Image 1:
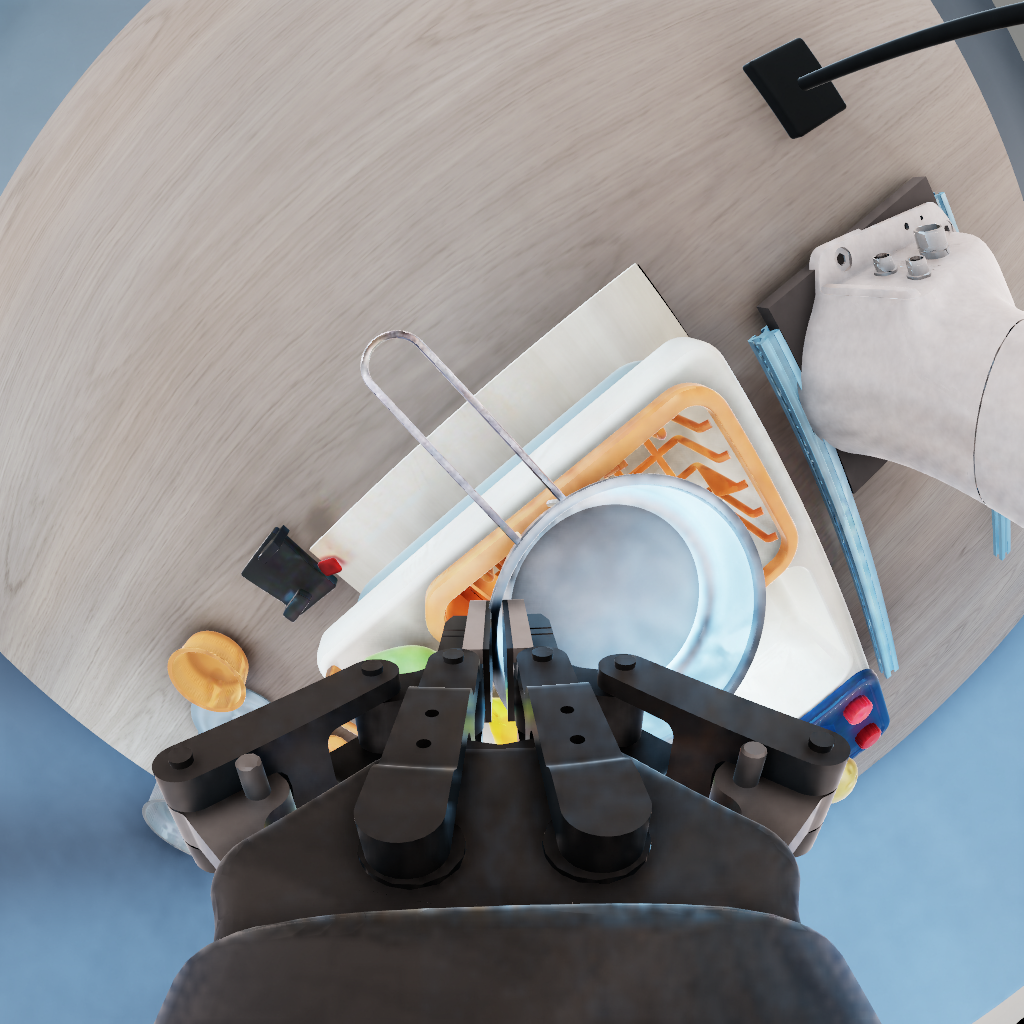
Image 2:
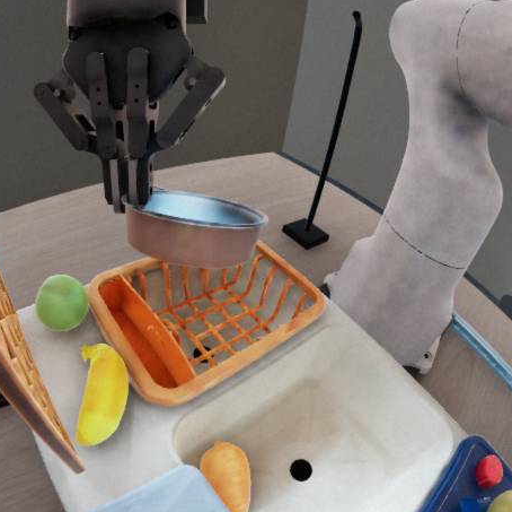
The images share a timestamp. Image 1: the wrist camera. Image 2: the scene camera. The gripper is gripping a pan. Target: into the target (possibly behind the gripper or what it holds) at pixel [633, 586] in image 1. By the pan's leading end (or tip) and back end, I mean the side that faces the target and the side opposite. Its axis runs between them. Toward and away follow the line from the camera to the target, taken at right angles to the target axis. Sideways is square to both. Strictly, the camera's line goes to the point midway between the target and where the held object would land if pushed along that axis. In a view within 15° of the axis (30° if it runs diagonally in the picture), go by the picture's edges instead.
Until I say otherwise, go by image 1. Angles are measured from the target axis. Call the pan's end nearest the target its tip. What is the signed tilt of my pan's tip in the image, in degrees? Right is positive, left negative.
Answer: -11°
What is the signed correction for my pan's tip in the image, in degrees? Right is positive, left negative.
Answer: 11°
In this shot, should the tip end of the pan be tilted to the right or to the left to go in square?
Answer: It should be tilted to the right.
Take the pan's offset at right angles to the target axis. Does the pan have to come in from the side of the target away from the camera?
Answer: No
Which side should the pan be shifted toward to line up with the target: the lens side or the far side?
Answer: the far side
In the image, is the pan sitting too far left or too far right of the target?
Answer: Left
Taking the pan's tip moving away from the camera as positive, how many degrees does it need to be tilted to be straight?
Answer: -15°
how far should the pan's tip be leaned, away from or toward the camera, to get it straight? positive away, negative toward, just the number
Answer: -15°
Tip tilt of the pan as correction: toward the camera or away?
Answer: As correction, the tip should be tilted 15° toward the camera.
